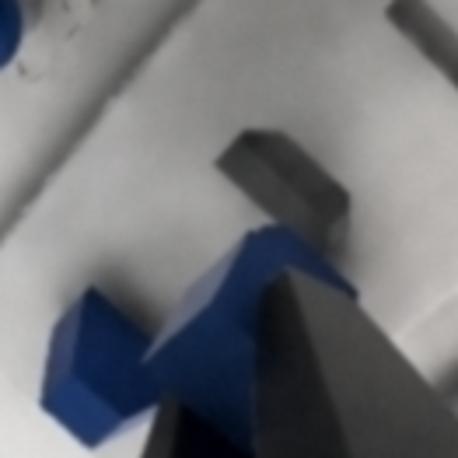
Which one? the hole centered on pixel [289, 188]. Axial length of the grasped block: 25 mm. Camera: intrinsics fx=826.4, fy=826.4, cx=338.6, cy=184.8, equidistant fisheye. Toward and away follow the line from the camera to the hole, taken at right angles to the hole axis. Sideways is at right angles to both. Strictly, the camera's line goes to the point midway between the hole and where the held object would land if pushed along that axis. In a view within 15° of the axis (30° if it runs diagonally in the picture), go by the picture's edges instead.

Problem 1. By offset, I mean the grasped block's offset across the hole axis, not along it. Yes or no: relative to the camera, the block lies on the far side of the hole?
Yes
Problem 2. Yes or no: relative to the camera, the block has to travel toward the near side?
Yes
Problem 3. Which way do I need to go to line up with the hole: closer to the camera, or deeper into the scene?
Closer to the camera.
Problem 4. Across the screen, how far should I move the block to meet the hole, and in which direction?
6.6 mm to the left
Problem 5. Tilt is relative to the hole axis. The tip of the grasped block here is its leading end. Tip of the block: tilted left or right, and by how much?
Left by 1.5°
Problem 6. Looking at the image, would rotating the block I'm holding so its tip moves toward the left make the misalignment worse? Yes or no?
Yes
